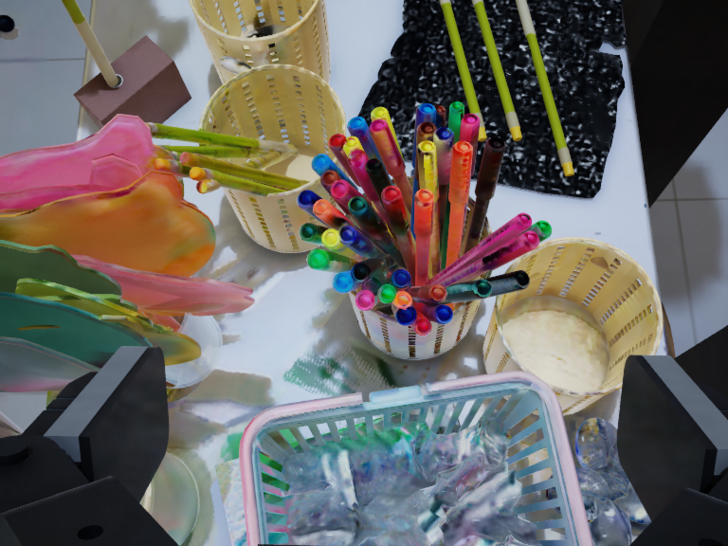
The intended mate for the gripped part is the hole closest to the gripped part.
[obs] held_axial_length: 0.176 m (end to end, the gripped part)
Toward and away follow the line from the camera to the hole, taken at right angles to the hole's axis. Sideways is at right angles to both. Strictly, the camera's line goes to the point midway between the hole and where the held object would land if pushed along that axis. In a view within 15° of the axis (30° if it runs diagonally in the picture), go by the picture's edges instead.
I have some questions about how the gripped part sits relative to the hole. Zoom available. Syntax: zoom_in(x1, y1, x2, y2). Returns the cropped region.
zoom_in(70, 20, 170, 120)
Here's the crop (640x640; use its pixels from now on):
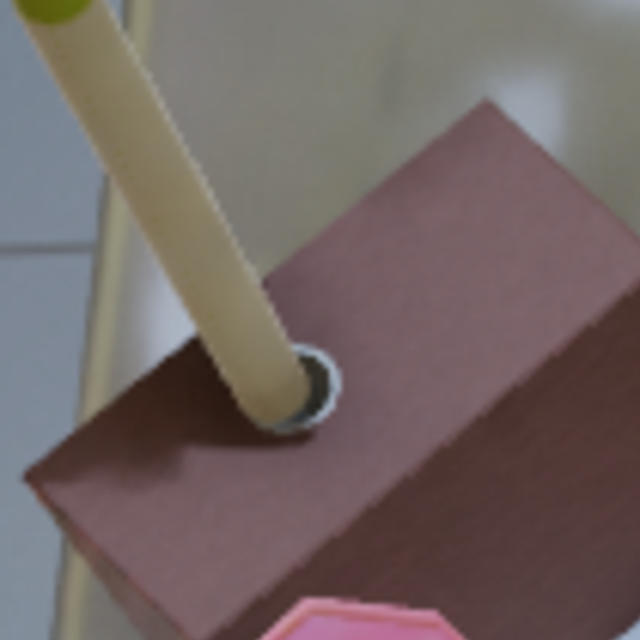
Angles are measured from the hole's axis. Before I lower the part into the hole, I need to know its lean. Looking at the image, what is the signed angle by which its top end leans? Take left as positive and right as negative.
-2.7°
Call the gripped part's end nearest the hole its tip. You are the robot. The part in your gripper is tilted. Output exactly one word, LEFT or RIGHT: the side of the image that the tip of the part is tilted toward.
LEFT
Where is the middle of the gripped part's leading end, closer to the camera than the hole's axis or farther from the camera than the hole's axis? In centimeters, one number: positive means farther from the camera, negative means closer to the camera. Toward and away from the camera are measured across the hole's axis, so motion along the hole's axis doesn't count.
-0.29
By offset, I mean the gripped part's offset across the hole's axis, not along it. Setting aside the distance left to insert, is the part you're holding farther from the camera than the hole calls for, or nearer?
Nearer
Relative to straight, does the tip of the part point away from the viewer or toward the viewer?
toward
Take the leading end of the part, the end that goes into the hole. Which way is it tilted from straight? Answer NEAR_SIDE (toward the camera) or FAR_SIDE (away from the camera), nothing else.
NEAR_SIDE
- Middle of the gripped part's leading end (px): [279, 400]
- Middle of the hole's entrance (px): [289, 389]
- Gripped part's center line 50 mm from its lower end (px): [103, 82]
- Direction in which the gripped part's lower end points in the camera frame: [0.03, 0.38, 0.93]
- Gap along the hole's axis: 0.31 cm
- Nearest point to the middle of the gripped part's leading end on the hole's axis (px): [279, 372]
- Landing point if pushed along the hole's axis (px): [289, 416]
